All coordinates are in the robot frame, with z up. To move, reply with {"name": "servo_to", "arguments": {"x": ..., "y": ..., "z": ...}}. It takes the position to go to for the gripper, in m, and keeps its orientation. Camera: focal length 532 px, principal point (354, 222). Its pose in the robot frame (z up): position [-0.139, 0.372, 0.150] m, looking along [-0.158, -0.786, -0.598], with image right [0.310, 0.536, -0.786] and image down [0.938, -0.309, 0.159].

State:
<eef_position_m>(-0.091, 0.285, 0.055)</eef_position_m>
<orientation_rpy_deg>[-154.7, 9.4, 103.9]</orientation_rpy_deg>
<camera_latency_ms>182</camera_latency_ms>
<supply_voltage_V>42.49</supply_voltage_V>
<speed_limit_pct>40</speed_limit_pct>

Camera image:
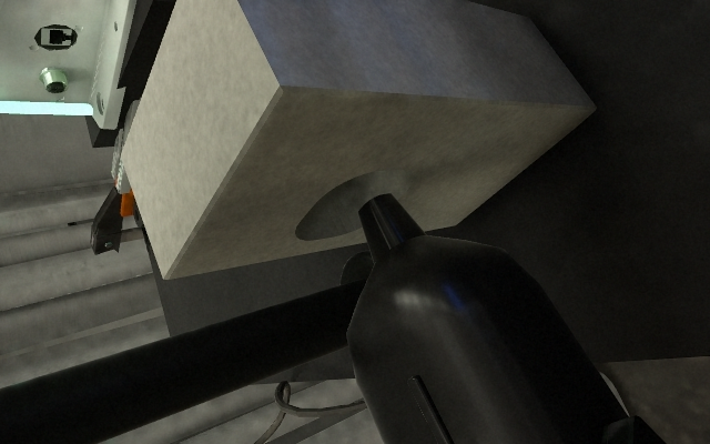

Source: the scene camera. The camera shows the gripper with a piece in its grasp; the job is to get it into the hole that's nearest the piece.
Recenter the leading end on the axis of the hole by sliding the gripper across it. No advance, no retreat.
{"name": "servo_to", "arguments": {"x": -0.090, "y": 0.280, "z": 0.057}}
